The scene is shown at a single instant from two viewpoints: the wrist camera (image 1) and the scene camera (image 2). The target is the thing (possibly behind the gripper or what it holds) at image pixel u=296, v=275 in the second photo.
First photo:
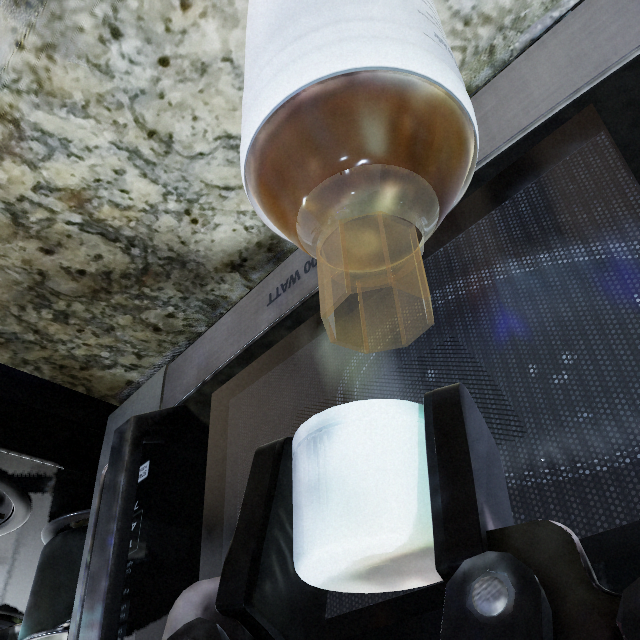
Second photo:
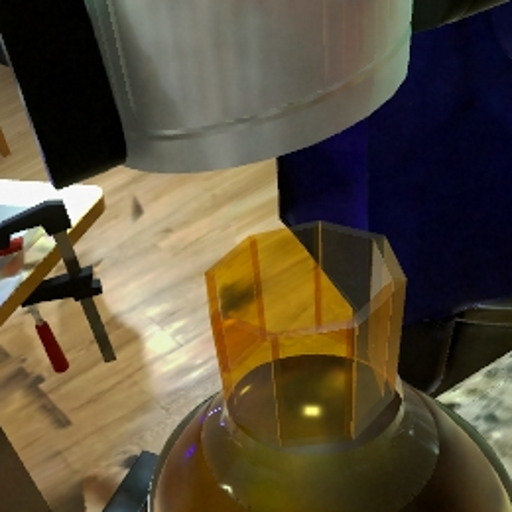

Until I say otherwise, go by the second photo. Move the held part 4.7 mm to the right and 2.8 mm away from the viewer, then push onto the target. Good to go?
Yes. It's already straight, so go ahead.
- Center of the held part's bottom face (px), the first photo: (370, 439)
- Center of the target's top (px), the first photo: (378, 320)
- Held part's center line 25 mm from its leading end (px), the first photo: (386, 573)
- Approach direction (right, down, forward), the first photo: [-0.06, -0.78, 0.62]
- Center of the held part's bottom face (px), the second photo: (238, 95)
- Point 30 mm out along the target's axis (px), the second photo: (283, 36)
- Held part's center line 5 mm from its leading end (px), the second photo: (232, 44)
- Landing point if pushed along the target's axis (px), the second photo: (259, 293)
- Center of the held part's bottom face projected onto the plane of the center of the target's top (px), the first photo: (357, 330)
